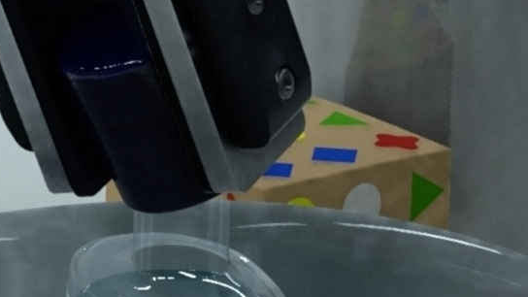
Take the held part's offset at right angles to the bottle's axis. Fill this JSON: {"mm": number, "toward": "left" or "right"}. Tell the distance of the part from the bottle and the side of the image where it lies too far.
{"mm": 2, "toward": "right"}
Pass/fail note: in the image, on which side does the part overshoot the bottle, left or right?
Right
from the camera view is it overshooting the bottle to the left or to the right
to the right
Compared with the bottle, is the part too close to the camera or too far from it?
Too far
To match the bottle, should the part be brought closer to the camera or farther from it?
Closer
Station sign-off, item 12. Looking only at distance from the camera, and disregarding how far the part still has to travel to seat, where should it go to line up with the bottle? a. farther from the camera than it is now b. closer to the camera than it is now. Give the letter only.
b
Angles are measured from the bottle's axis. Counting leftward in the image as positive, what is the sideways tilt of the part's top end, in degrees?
23°
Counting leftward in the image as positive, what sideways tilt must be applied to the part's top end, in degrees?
-23°
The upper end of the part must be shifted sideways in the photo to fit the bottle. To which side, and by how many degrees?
Right, 23°
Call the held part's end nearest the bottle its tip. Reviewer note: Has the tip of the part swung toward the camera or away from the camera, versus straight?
The tip has swung 12° away from the camera.
